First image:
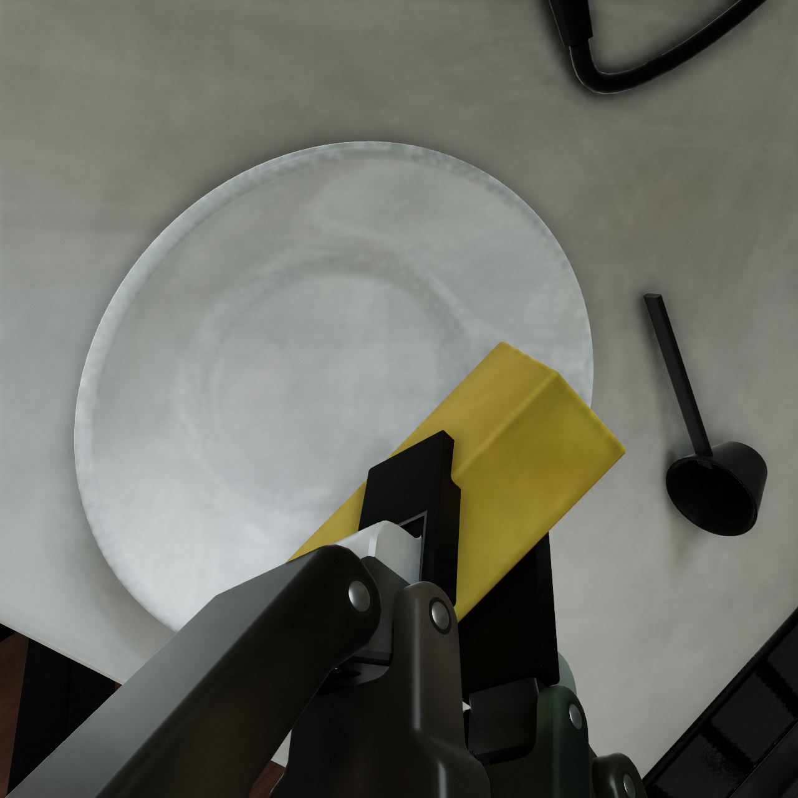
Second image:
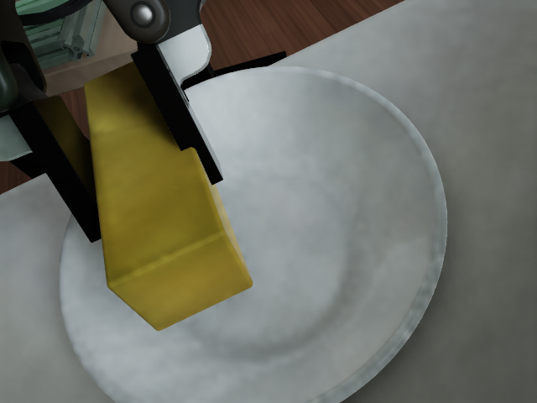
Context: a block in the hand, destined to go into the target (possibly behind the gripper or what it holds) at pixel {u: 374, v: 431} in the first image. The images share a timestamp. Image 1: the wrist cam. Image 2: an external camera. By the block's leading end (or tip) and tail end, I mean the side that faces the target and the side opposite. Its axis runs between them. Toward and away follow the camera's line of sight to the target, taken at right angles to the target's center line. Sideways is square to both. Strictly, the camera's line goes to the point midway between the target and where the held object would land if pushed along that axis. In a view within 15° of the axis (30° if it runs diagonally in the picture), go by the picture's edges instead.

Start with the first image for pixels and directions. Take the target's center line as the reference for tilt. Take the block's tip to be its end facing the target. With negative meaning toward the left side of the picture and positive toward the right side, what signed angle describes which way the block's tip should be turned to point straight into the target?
-4°
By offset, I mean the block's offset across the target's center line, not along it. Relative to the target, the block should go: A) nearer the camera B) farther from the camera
A
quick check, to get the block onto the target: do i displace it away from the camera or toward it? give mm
toward the camera, 15 mm
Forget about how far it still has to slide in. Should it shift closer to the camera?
Yes
